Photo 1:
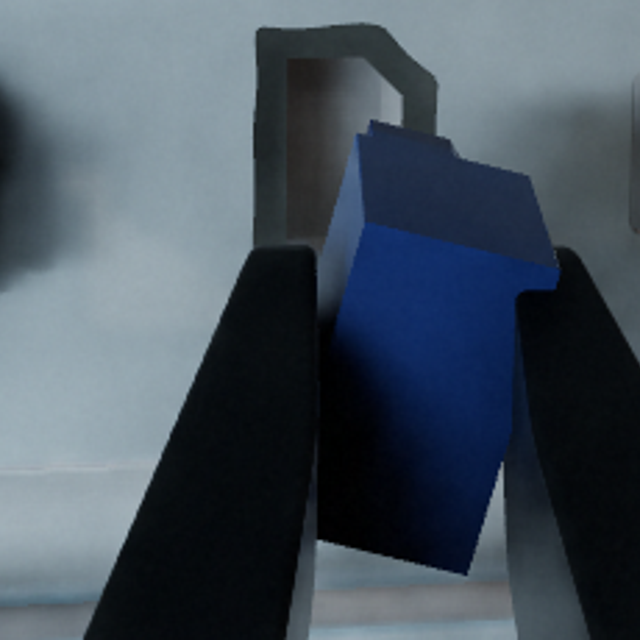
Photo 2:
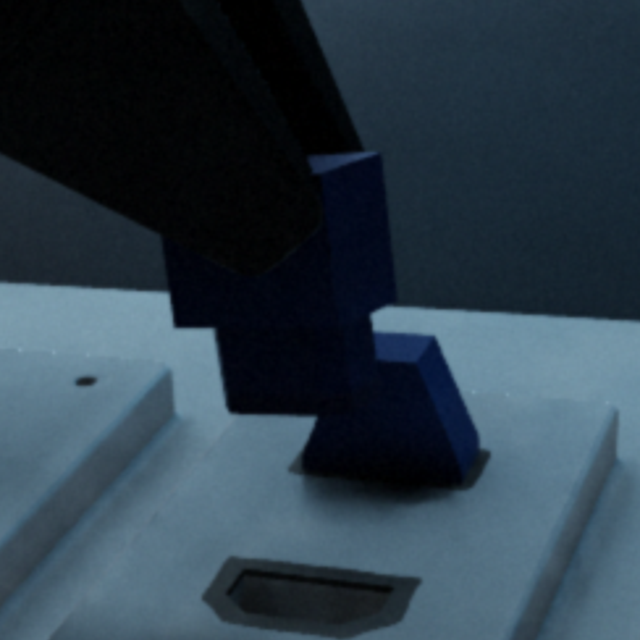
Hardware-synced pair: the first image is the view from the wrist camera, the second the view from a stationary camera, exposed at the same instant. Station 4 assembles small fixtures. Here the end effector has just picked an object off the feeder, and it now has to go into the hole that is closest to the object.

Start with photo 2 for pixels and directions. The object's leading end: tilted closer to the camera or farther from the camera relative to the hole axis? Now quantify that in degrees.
10 degrees closer
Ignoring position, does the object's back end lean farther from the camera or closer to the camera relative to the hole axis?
farther
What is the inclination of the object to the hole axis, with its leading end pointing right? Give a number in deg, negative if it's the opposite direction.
4
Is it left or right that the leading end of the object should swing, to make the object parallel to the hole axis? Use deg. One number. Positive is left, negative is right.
4
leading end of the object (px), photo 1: [394, 236]
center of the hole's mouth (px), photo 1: [344, 164]
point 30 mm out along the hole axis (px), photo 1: [411, 258]
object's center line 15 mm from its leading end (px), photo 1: [402, 323]
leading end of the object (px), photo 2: [297, 405]
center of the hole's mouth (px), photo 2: [305, 597]
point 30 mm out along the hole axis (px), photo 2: [294, 355]
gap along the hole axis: 24.1 mm
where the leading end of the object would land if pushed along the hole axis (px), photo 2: [306, 597]
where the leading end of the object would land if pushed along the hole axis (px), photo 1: [343, 164]
